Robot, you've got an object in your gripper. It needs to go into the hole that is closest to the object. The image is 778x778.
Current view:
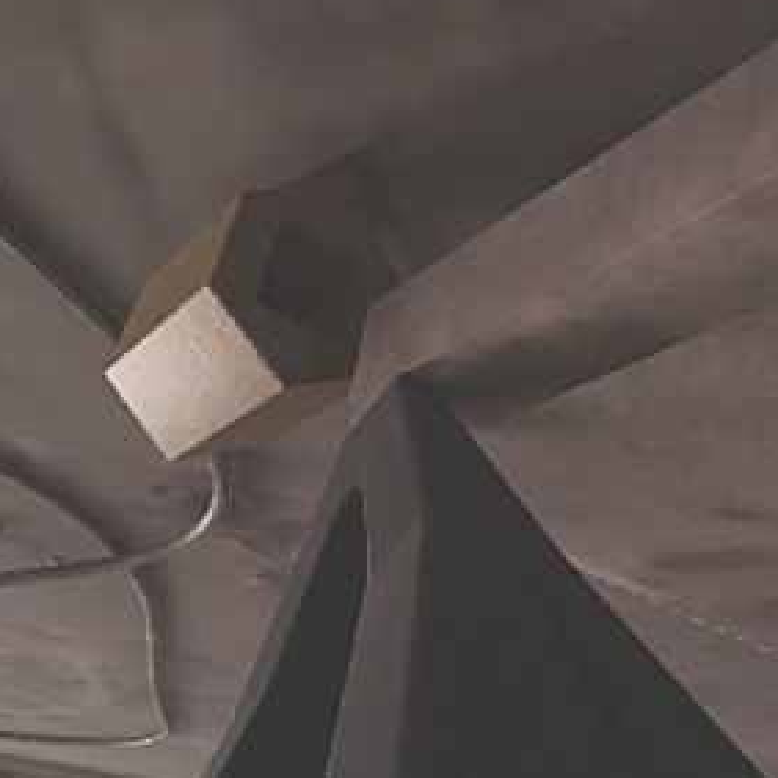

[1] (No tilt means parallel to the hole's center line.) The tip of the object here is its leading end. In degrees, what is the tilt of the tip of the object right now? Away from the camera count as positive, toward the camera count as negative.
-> +2°
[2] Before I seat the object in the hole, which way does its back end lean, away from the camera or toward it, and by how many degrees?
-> Toward the camera, by 2 degrees.
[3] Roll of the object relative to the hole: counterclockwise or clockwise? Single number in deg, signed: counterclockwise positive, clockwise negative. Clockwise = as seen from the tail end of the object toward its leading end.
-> 0
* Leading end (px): (403, 374)
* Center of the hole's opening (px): (314, 280)
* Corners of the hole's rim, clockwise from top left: (282, 215), (365, 262), (347, 348), (255, 300)
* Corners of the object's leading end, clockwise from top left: (368, 304), (452, 349), (440, 448), (347, 404)
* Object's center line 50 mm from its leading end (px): (677, 227)
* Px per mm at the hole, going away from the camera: 4.9
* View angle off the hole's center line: 41 deg
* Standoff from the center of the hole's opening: 9.8 mm
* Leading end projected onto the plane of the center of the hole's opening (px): (364, 396)
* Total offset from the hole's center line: 19.2 mm
